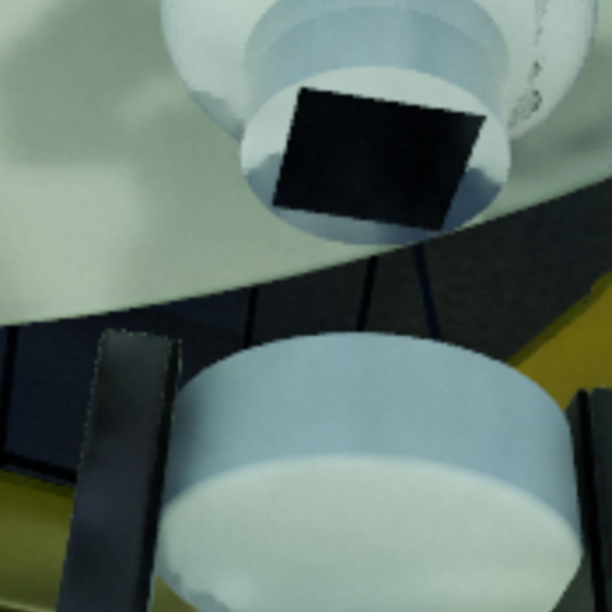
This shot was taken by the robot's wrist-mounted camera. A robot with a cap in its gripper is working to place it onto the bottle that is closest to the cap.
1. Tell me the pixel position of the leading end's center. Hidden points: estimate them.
(365, 448)
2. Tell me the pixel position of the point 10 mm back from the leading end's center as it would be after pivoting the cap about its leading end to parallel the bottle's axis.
(363, 547)
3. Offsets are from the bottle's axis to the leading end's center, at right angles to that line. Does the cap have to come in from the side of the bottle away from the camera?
Yes
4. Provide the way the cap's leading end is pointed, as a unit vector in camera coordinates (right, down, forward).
[0.06, -0.71, 0.70]
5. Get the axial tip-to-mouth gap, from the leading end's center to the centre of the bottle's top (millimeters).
35 mm
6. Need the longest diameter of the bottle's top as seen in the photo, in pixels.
268 px
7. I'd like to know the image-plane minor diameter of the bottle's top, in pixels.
177 px
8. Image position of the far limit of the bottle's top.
(372, 247)
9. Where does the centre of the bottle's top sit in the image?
(374, 163)
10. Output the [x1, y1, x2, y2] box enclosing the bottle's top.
[240, 67, 507, 245]
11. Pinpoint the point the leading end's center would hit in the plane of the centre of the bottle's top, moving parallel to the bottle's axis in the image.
(370, 175)
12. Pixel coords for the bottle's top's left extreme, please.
(239, 160)
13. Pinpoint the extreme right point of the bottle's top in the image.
(511, 165)
